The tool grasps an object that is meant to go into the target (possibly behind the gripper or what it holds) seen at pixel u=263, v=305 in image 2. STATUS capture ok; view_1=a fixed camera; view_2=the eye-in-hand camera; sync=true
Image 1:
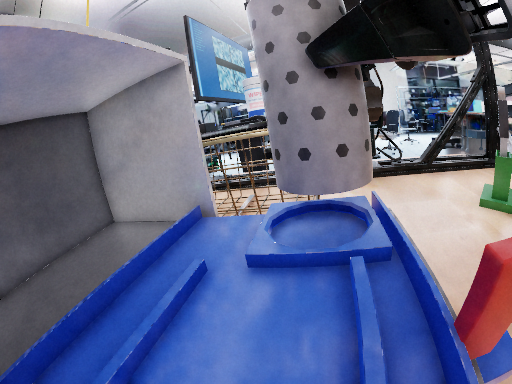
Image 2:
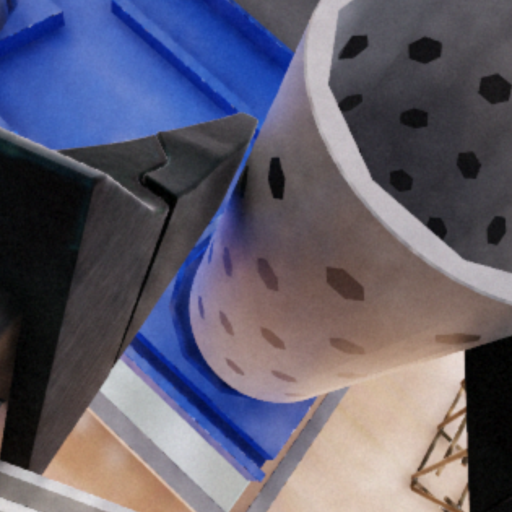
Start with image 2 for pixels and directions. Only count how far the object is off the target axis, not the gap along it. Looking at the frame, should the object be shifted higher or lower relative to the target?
Higher
